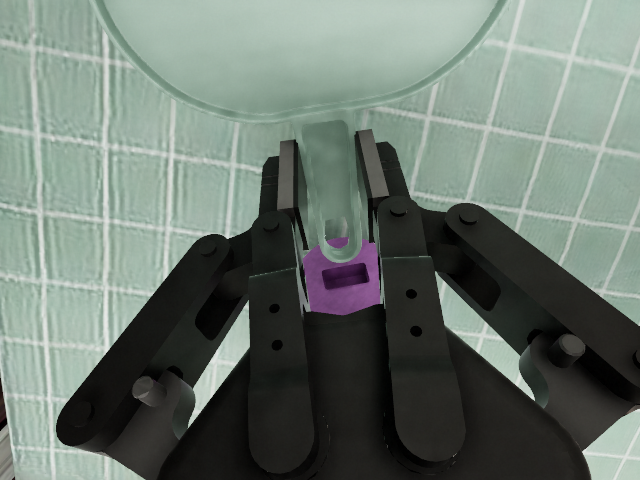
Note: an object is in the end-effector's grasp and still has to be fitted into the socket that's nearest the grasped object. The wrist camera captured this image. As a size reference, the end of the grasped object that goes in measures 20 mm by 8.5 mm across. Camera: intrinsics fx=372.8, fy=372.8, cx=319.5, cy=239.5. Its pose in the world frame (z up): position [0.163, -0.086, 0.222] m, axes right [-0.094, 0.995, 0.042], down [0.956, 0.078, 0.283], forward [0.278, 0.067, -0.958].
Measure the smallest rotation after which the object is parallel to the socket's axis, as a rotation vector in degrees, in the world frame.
[-1, 4, 0]

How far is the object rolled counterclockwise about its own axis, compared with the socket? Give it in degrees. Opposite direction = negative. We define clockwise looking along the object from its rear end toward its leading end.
-5

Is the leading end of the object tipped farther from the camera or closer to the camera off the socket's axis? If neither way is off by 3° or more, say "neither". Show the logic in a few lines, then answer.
Leading end at (342, 257)
50 mm back along its center line: (330, 178)
If it were straight, that would be at (332, 184)
The difference has a component of 6.2 px farther from the camera
At about 1.67 px/mm, that's 6.2 / 1.67 = 3.7 mm
Its rear end leans asin(3.7 / 50) = 4° that way, so its leading end points closer to the camera
So: Closer
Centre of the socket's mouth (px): (345, 276)
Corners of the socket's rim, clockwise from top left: (321, 270), (365, 262), (370, 282), (324, 290)
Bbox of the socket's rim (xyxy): [321, 262, 370, 290]
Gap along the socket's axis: 16.7 mm
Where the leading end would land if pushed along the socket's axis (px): (344, 276)
